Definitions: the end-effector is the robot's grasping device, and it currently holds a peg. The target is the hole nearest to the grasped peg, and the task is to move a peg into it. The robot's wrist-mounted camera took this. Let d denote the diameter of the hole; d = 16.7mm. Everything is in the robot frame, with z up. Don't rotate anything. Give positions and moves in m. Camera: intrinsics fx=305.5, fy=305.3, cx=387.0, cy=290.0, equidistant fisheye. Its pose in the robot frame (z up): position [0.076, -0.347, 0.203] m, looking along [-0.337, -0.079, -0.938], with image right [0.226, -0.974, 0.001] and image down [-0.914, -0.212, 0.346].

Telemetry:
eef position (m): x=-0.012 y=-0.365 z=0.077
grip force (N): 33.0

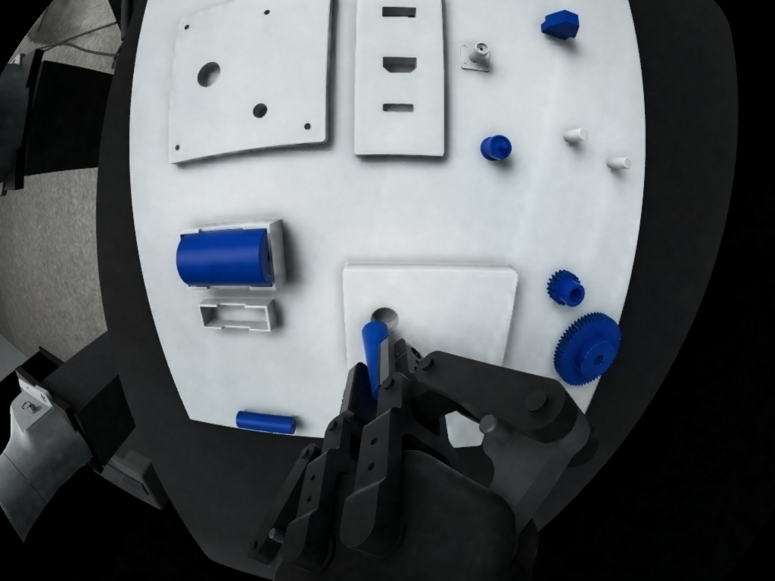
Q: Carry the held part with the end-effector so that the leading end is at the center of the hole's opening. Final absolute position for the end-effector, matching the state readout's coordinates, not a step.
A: x=-0.006 y=-0.369 z=0.071
